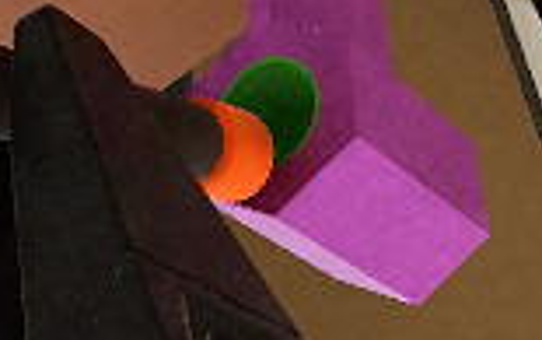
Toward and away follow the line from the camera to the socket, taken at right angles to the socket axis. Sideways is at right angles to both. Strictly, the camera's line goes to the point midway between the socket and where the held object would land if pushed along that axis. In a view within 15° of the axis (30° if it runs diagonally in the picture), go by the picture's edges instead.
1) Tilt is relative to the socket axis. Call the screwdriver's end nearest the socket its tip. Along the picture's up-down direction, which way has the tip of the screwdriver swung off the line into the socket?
Upward

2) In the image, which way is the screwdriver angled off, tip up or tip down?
Tip up

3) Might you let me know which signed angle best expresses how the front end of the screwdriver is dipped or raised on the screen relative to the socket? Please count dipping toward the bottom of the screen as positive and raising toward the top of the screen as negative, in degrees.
-8.2°

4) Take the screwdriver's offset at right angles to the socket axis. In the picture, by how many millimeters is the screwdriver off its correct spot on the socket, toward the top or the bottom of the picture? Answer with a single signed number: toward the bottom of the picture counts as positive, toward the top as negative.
+6.6 mm

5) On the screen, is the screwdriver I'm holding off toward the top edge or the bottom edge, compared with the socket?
bottom

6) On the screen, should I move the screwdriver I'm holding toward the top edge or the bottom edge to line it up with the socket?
top

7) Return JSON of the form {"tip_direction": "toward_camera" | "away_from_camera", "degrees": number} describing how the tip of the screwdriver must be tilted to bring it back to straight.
{"tip_direction": "toward_camera", "degrees": 11.6}

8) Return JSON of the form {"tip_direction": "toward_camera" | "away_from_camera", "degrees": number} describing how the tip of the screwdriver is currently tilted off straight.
{"tip_direction": "away_from_camera", "degrees": 11.6}

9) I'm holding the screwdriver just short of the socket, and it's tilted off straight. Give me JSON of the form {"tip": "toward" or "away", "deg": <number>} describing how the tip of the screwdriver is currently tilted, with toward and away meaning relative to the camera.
{"tip": "away", "deg": 11.6}
